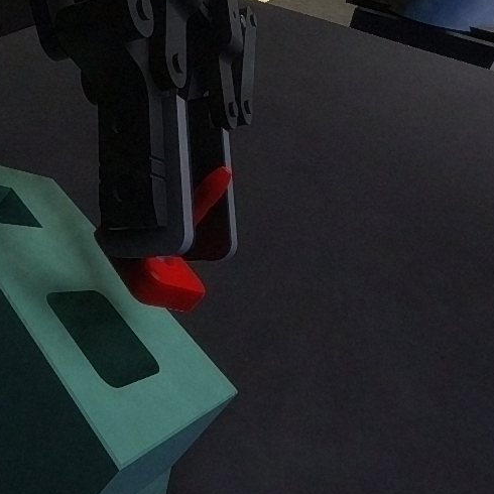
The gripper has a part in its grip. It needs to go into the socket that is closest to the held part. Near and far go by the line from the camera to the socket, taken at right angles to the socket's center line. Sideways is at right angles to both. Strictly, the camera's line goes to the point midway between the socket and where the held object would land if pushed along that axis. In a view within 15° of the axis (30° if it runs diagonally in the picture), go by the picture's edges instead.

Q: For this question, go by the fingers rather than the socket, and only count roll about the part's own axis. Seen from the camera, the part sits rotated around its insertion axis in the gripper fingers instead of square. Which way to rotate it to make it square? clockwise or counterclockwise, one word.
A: counterclockwise

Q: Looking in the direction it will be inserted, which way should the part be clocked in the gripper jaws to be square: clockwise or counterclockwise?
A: Counterclockwise

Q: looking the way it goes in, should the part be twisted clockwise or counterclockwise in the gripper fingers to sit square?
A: counterclockwise

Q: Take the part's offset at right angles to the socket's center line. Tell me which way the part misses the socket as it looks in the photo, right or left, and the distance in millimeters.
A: Left, 2.7 millimeters

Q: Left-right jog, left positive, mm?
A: -2.7 mm

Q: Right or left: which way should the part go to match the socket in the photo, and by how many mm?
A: Right, 2.7 mm

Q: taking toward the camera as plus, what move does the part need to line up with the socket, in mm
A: +1.5 mm

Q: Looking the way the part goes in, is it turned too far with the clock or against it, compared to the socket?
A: With it

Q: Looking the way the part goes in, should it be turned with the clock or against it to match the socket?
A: Against it
